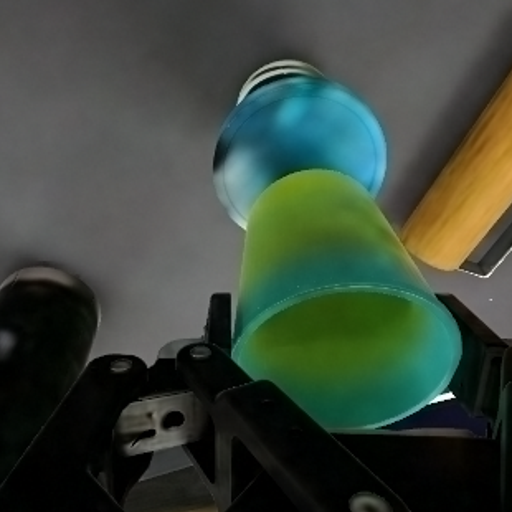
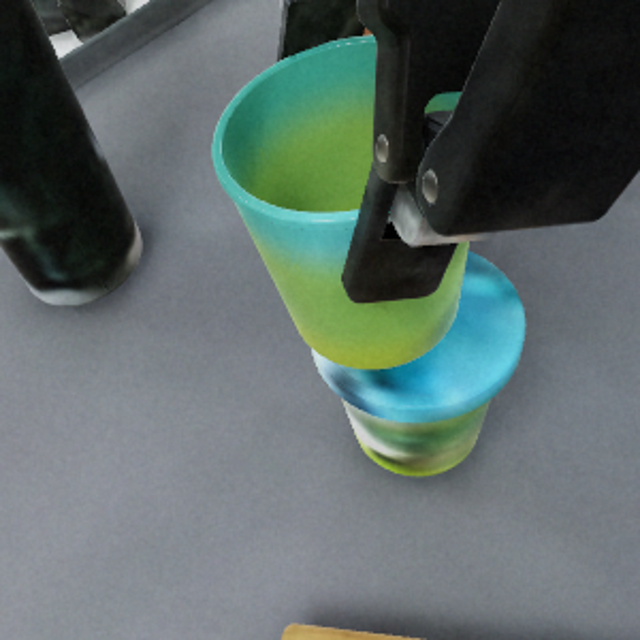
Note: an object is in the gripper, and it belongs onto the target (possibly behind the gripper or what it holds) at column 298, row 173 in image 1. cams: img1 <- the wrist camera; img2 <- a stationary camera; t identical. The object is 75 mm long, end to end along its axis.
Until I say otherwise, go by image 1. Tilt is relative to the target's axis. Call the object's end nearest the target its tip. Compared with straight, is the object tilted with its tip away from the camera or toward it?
It's tilted with its tip toward the camera.
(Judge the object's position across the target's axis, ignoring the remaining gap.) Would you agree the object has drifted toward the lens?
No
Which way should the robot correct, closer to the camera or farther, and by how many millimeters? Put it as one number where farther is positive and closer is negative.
-14.4 mm
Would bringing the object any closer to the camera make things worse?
No
